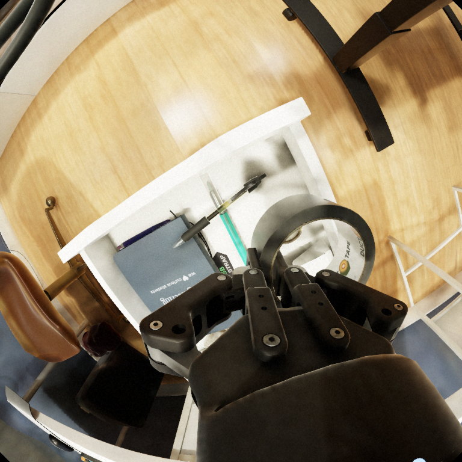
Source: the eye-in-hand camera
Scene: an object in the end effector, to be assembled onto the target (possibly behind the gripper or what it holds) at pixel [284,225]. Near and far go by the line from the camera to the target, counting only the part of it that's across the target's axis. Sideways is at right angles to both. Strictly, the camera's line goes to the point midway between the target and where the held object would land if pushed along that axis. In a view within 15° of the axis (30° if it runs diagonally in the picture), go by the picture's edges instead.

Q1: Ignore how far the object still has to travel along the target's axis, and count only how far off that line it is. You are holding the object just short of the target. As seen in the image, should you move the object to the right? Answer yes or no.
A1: No
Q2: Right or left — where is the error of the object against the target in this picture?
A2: Right
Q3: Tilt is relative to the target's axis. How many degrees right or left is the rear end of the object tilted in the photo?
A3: 6° right.
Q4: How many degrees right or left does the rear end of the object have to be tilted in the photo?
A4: 6° left.
